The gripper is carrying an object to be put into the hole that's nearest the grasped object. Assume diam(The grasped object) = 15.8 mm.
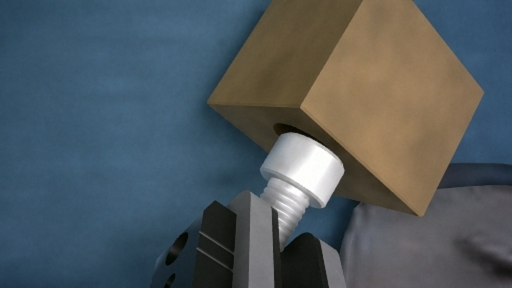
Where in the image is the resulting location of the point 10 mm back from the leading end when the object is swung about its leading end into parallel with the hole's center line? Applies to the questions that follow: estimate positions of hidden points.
(291, 190)
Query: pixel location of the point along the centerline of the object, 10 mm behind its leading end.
(290, 189)
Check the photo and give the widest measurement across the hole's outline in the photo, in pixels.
72
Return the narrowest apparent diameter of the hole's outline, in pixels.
20
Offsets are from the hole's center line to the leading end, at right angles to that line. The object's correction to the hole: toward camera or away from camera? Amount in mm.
Away from camera, 9 mm.
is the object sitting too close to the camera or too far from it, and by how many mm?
too close to the camera, 9 mm
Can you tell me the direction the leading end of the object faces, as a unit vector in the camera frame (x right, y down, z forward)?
[0.51, -0.83, 0.23]
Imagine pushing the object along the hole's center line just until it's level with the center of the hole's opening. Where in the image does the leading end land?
(320, 139)
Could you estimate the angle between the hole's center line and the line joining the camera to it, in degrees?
74
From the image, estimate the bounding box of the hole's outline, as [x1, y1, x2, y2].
[272, 123, 335, 162]
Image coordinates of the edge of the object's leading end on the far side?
(308, 158)
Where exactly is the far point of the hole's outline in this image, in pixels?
(299, 151)
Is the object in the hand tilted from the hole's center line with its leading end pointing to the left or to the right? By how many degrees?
1° right
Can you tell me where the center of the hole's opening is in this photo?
(303, 143)
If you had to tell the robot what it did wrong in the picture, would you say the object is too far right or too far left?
I'd say it's too far right.
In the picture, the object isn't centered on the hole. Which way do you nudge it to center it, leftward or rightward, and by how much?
Leftward, 3 mm
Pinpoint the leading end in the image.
(313, 150)
